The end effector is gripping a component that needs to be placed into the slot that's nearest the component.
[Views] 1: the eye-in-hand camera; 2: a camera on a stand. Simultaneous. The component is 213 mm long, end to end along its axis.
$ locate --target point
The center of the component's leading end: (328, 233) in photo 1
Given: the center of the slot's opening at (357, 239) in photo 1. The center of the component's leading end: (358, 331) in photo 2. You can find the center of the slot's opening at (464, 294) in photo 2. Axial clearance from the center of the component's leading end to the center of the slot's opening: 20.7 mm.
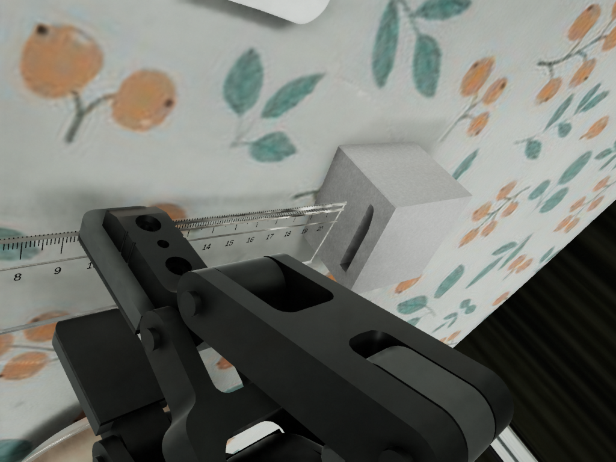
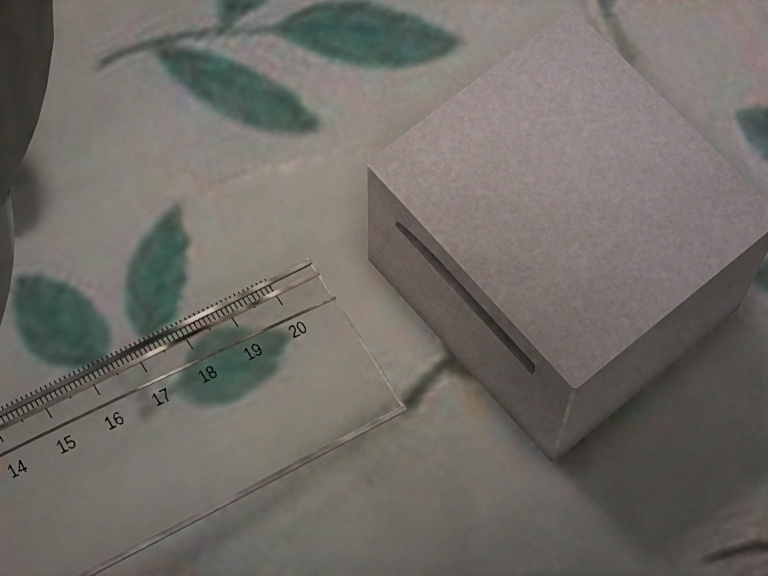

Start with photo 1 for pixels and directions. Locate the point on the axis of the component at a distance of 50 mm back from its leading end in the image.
(243, 249)
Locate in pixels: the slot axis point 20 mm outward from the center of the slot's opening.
(325, 246)
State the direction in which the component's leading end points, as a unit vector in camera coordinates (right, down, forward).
[0.68, -0.11, 0.72]
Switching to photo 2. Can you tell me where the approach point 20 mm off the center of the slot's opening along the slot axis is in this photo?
(385, 355)
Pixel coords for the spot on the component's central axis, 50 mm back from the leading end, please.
(129, 448)
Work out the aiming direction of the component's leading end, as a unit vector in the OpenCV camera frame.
[0.85, -0.43, 0.32]
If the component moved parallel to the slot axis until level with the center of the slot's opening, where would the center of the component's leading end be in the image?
(439, 269)
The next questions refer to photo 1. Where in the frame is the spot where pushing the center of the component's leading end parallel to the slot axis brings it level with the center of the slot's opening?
(362, 227)
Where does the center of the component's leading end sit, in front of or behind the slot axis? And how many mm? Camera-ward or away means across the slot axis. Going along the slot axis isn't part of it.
in front, 5 mm
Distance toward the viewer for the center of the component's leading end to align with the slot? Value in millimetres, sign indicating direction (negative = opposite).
-5
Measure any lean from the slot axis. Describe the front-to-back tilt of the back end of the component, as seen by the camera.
Leaning toward the camera
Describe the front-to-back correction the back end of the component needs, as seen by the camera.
Leaning away from the camera
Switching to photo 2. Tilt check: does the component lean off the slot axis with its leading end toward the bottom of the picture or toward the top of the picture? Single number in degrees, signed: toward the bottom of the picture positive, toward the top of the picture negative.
10
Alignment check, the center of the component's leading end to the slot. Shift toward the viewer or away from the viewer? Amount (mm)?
toward, 3 mm
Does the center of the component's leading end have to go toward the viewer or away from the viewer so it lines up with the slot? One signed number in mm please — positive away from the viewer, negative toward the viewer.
-3
